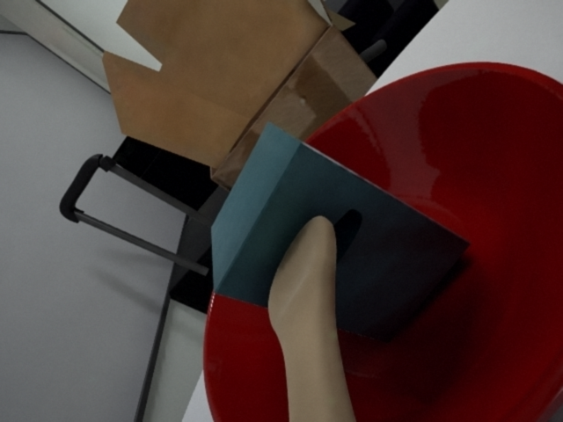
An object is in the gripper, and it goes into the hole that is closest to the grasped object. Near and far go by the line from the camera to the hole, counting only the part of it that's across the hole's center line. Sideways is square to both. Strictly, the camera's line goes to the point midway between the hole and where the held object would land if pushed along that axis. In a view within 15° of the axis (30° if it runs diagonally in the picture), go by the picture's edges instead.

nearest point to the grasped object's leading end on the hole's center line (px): (328, 254)

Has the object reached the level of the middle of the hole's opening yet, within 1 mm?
yes
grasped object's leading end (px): (295, 243)

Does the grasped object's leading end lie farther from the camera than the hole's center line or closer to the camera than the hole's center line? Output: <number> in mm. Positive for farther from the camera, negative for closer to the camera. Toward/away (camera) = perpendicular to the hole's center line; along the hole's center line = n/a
-10.5
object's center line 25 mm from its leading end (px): (302, 290)
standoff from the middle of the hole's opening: 0.4 mm
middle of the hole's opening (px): (328, 253)
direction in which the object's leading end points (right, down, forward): [-0.01, -0.32, 0.95]

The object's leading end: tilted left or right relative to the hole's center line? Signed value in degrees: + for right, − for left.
+8

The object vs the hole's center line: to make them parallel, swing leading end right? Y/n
no
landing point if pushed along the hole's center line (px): (295, 243)

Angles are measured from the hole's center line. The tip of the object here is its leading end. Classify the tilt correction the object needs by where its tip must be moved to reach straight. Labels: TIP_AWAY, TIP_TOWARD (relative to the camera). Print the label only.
TIP_TOWARD

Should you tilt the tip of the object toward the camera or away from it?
toward
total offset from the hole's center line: 12.7 mm
